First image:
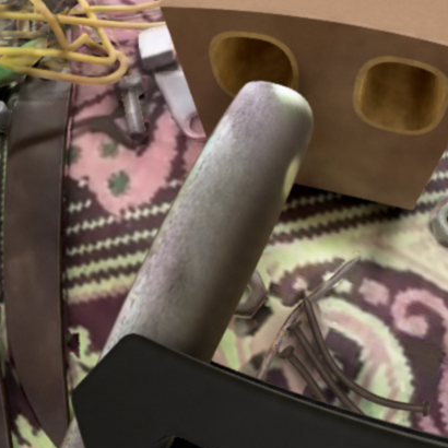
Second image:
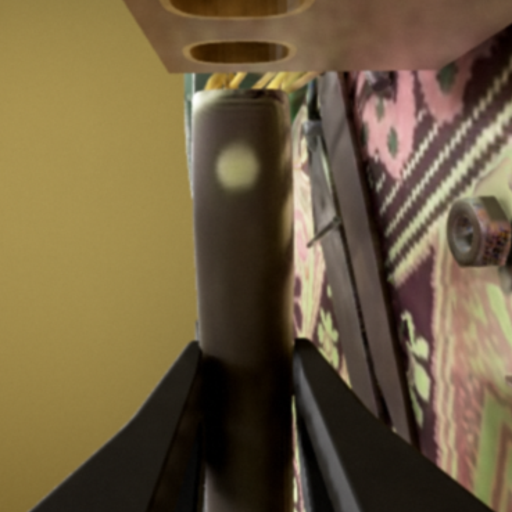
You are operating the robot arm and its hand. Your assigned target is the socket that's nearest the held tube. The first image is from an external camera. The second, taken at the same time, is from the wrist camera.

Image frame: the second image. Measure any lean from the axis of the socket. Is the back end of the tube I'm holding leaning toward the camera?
No.
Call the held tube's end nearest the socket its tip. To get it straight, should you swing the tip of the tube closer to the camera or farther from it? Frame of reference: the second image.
farther
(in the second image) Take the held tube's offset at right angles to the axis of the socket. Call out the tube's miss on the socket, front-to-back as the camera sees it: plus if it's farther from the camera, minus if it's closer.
-8.1 mm
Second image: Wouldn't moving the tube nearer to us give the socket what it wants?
No
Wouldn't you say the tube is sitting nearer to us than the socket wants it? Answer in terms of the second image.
Yes
